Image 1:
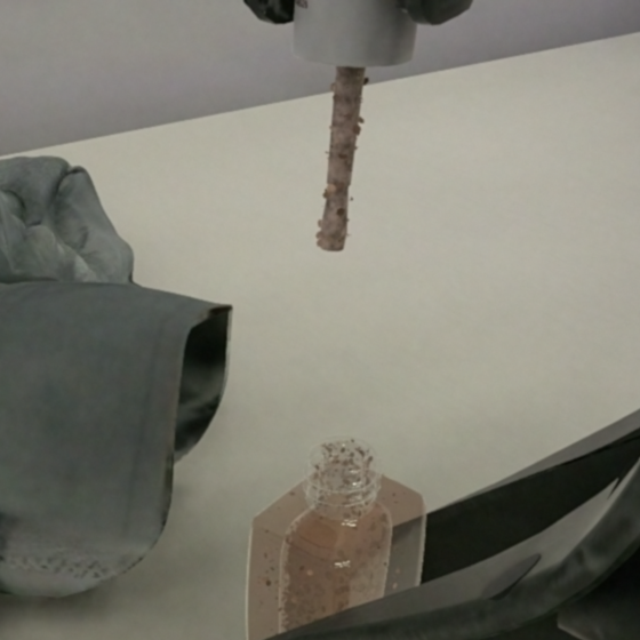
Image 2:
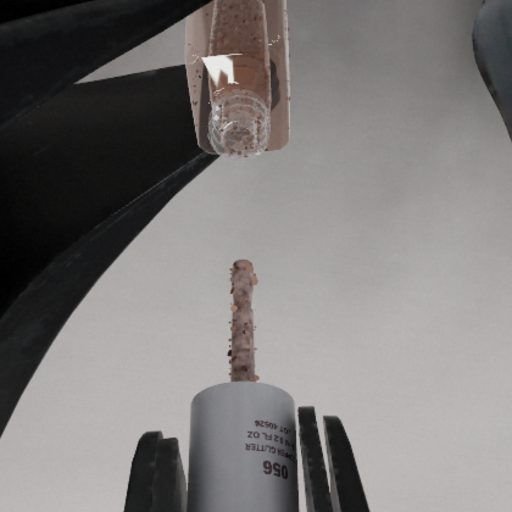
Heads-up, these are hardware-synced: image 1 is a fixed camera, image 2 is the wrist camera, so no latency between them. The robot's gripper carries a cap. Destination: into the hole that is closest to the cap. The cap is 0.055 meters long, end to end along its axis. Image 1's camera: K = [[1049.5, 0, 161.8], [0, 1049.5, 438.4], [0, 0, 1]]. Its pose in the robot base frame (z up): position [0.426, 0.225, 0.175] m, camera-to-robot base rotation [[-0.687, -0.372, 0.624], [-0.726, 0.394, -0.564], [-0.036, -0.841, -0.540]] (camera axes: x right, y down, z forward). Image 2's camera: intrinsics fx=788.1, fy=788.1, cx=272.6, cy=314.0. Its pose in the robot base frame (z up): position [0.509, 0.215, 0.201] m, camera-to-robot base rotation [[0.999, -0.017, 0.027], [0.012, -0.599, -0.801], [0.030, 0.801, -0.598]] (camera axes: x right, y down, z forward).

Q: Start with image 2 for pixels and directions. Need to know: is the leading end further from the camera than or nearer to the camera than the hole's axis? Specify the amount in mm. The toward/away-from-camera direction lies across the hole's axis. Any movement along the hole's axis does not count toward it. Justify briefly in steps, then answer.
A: Image 2: leading end at (243, 261), hole at (239, 141)
Image 1: leading end at (329, 251), hole at (343, 452)
Let g be the gap along the axis, d the offset away from image 2's camera, and s the offset to the right in image 2
s ≈ 0.5 mm
In image 2 it looks 18.5 mm out along the axis: 0.65 g + 0.76 d = 18.5
In image 1 it looks -3.7 mm across the axis (right is positive): 0.6 d - 0.8 s = -3.7
Solving: g = 34.9 mm, d = -5.5 mm
=> 5.5 mm nearer
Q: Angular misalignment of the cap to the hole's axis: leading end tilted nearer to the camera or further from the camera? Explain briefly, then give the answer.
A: If it were straight, the cap would be seen about 49° from end-on
It's seen about 53° from end-on
Its back end leans 53 - 49 = 4° further from the camera, so its leading end points nearer to the camera
=> Nearer
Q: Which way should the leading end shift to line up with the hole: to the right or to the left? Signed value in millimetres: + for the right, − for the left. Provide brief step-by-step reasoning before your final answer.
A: Leading end at (243, 261), hole at (239, 141)
Gap along the axis ≈ 34.6 mm
Pushed straight in, it lands at (241, 119)
Its miss has a component of 2.8 px to the right
Scale that way ≈ 5.35 px/mm
Offset = 2.8 / 5.35 = 0.5 mm
=> -0.5
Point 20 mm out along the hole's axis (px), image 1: (351, 336)
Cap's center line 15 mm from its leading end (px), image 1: (341, 138)
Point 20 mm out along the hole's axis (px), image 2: (239, 218)
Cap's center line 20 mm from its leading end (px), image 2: (243, 372)
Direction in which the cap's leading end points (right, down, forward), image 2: [-0.02, -0.84, 0.54]
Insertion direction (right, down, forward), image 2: [-0.03, -0.80, 0.60]
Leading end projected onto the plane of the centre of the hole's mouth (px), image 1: (318, 465)
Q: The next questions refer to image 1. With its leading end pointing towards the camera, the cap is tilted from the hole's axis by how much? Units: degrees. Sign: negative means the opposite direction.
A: +3
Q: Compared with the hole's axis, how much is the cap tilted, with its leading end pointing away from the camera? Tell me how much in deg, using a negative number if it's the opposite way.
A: -3
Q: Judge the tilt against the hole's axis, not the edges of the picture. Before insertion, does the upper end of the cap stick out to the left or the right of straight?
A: right
